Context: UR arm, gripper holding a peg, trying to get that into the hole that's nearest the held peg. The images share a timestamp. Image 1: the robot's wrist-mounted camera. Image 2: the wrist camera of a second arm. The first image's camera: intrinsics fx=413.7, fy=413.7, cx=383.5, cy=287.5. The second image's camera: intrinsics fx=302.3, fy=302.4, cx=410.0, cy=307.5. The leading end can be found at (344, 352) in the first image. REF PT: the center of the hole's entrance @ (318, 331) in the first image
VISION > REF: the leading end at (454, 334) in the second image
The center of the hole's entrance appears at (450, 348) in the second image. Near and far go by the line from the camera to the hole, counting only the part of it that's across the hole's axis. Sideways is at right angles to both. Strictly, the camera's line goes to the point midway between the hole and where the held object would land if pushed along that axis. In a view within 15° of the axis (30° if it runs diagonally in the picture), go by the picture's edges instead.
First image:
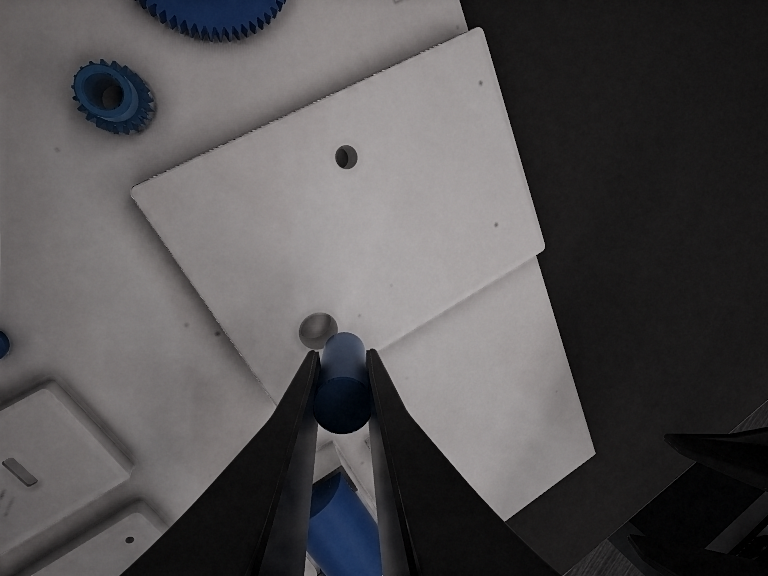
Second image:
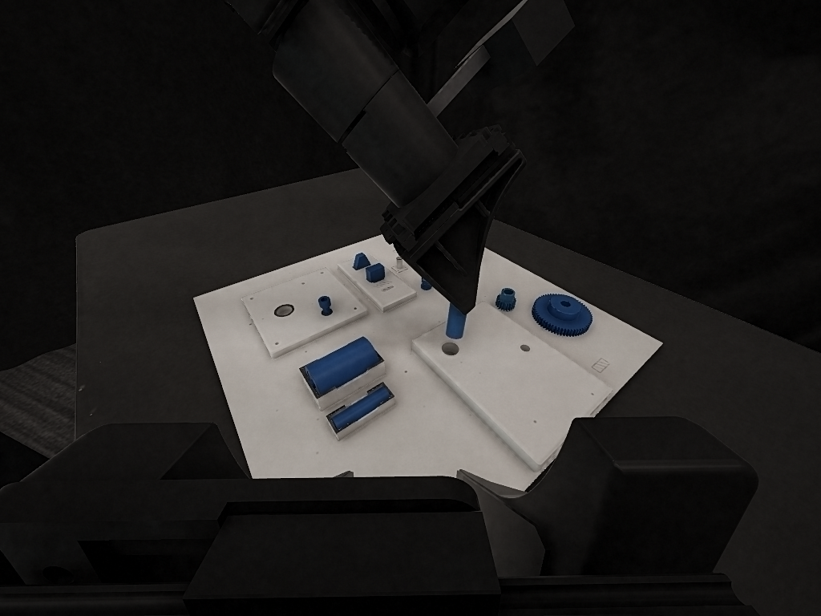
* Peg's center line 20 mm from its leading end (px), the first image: (343, 369)
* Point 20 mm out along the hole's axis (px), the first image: (328, 349)
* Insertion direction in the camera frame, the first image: [-0.34, -0.25, 0.91]
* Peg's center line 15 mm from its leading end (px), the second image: (456, 320)
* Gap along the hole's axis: 24.4 mm
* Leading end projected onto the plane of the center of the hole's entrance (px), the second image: (451, 352)
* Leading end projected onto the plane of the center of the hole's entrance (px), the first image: (330, 330)
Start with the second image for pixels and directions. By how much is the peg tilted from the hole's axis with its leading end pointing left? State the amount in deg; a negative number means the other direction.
1.2
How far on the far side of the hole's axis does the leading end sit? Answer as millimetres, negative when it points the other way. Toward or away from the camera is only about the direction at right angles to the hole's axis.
-4.7
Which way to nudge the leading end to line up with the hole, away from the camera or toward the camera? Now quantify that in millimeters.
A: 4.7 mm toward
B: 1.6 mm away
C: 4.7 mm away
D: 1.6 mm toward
C
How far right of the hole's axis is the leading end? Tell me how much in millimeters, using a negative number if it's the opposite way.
1.9
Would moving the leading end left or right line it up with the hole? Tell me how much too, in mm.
1.9 mm left
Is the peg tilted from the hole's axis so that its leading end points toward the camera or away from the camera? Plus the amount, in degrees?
16.4 degrees toward
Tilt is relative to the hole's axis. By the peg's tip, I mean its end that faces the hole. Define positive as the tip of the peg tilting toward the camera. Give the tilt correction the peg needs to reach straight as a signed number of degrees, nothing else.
-16.4
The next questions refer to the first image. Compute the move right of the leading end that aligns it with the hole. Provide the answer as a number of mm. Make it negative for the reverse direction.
-4.5
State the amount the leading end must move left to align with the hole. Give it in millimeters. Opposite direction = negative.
4.5
